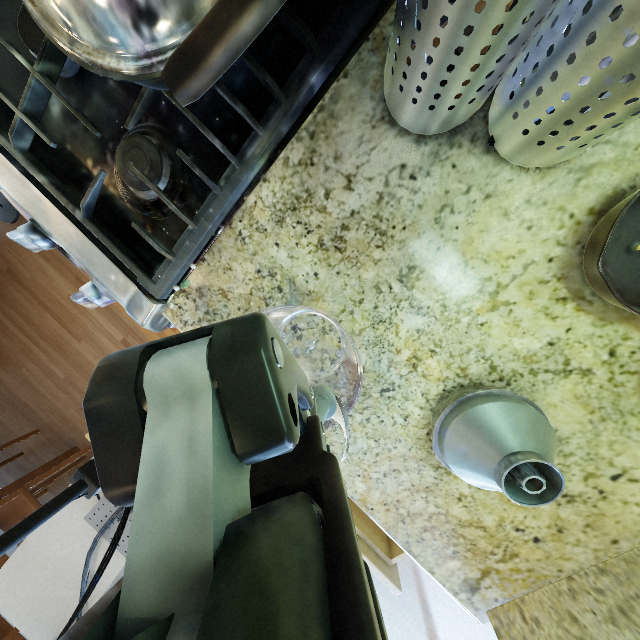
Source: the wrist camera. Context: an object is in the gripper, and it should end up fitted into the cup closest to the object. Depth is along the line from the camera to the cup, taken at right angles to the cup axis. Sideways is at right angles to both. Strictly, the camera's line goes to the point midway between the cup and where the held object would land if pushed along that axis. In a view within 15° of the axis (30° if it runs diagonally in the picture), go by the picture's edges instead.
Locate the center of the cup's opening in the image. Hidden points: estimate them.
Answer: (292, 373)
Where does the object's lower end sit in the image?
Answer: (322, 398)
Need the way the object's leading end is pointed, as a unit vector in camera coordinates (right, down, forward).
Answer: [0.20, -0.03, 0.98]
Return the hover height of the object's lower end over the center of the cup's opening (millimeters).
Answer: 17.0 mm
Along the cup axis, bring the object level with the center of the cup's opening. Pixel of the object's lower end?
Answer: (324, 388)
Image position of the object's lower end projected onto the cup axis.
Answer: (287, 381)
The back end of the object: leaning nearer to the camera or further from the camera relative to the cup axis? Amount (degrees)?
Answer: nearer, 5°
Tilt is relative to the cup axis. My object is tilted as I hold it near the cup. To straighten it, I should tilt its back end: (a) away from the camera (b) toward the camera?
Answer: a
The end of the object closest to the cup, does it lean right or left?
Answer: It leans right.
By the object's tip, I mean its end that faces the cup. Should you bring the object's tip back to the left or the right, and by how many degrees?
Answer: The left, 6°
